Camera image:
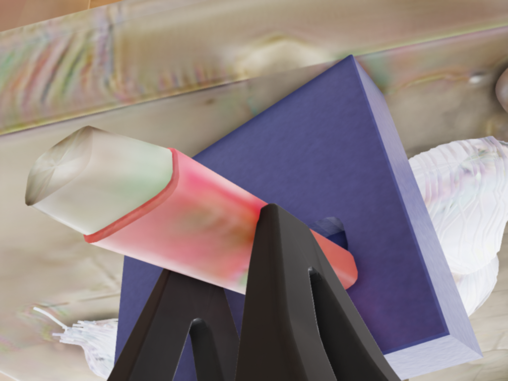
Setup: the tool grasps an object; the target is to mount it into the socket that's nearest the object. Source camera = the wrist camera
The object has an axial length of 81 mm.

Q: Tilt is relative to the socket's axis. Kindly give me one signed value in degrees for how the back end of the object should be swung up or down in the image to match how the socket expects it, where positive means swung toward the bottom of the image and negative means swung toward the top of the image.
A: -3°
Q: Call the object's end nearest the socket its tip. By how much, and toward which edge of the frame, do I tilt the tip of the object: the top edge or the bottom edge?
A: 3° toward the bottom edge
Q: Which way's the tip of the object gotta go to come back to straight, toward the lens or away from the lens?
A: Toward
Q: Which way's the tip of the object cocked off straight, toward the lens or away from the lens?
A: Away
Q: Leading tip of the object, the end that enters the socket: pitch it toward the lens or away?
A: Toward the lens
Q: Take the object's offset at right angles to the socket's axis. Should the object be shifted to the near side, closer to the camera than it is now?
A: No
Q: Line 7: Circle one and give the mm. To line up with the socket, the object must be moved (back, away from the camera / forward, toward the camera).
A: Back, away from the camera, 12.2 mm
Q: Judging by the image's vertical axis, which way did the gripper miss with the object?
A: Down
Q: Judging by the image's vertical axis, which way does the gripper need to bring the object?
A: Up
